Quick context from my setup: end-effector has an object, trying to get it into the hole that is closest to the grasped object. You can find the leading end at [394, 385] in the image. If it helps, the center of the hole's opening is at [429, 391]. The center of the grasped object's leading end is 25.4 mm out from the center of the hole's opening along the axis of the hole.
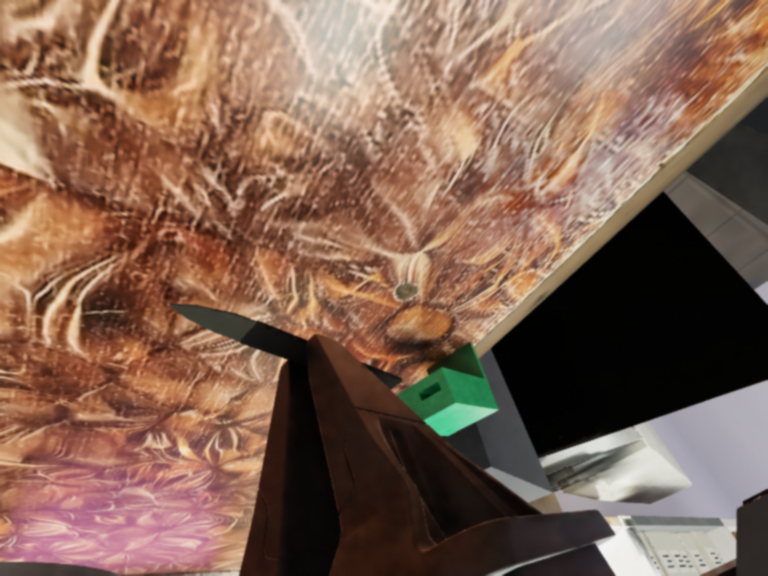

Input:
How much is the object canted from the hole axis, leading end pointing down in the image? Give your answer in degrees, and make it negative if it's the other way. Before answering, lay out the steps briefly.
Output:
Leading end at [394, 385]
50 mm back along its center line: [279, 343]
If it were straight, that would be at [278, 364]
The difference has a component of 21.7 px up in the image
At about 3.74 px/mm, that's 21.7 / 3.74 = 5.8 mm
Its rear end leans asin(5.8 / 50) = 7° that way, so its leading end points down in the image
=> 7

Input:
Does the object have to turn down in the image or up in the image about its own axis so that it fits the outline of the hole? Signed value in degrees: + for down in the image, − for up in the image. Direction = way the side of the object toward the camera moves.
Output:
8

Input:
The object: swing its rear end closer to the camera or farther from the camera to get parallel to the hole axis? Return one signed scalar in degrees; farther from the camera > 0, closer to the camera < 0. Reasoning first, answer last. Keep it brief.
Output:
If it were straight, the object would be seen about 39° from end-on
It's seen about 43° from end-on
Its rear end leans 43 - 39 = 4° farther from the camera, so its leading end points closer to the camera
=> -4

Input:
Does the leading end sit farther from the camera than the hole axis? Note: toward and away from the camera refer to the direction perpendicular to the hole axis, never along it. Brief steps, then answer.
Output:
Leading end at [394, 385], hole at [429, 391]
Gap along the axis ≈ 25.4 mm
Pushed straight in, it lands at [432, 392]
Its miss has a component of 3.1 px closer to the camera
Scale that way ≈ 2.06 px/mm
Offset = 3.1 / 2.06 = 1.5 mm
=> no

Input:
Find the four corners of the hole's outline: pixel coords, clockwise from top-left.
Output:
[418, 393], [438, 381], [441, 389], [421, 401]

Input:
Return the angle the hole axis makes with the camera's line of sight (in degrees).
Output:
34

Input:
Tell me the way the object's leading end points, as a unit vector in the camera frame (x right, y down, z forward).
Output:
[0.65, 0.40, 0.64]

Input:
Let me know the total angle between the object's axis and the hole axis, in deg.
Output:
7
